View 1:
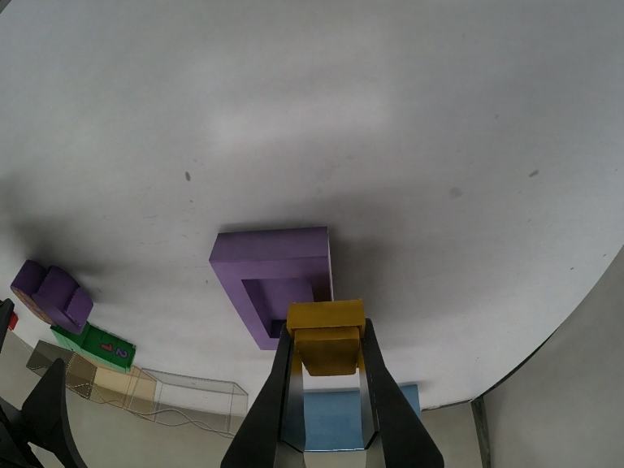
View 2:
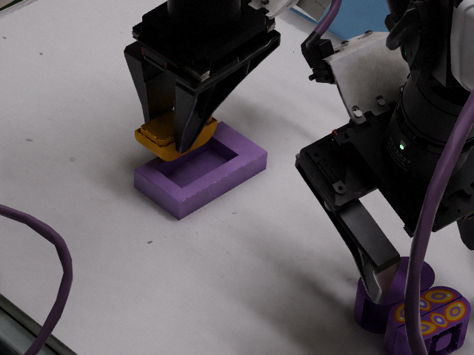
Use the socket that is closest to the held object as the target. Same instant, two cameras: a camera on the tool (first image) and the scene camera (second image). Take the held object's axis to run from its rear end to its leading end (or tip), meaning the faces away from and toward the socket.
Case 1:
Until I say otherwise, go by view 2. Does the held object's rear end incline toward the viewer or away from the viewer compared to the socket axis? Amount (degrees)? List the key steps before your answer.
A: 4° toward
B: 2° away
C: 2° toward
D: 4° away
Leading end at [175, 143]
10 mm back along its center line: [175, 134]
If it were straight, that would be at [175, 134]
The difference has a component of 0.3 px away from the viewer
At about 0.76 px/mm, that's 0.3 / 0.76 = 0.4 mm
Its rear end leans asin(0.4 / 10) = 2° that way, so its leading end points toward the viewer
Final answer: B
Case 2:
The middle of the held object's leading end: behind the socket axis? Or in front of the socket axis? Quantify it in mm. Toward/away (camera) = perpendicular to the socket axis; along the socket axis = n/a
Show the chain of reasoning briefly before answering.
View 2: leading end at [175, 143], socket at [196, 161]
View 1: leading end at [329, 318], socket at [286, 313]
Let g be the gap along the axis, d the offset away from view 2's camera, and s the offset to the right in view 2
s ≈ -18.6 mm
In view 2 it looks 13.8 mm out along the axis: 0.77 g + 0.64 d + 0.01 s = 13.8
In view 1 it looks 22.8 mm across the axis (right is positive): 0.85 d - 0.53 s = 22.8
Solving: g = 5.5 mm, d = 15.2 mm
Final answer: 15.2 mm behind
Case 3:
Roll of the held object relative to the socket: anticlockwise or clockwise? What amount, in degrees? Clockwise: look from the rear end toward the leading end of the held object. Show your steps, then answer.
Across its leading end, its midline runs from [161, 134] to [188, 152]
Matched to the socket, that would run from [162, 134] to [188, 152]
So it's rolled about 0°
Final answer: 0°
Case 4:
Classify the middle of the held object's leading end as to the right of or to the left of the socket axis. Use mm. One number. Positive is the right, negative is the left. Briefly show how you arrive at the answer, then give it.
Leading end at [175, 143], socket at [196, 161]
Gap along the axis ≈ 5.4 mm
Pushed straight in, it lands at [174, 148]
Its miss has a component of 22.5 px to the left
Scale that way ≈ 1.21 px/mm
Offset = 22.5 / 1.21 = 18.6 mm
Final answer: -18.6
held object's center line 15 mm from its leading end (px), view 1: [329, 344]
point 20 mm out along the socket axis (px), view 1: [283, 346]
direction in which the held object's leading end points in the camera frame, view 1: [0.01, -0.72, 0.69]
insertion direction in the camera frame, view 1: [0.02, -0.69, 0.73]
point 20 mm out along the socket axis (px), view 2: [197, 142]
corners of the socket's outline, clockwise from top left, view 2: [153, 168], [211, 135], [239, 155], [181, 188]
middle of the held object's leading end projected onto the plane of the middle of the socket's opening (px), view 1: [329, 309]
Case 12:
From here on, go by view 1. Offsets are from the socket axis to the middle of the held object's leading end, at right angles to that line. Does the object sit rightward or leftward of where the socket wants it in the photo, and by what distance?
Rightward, 23.4 mm
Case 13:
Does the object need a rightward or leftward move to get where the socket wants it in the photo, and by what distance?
Leftward, 23.4 mm
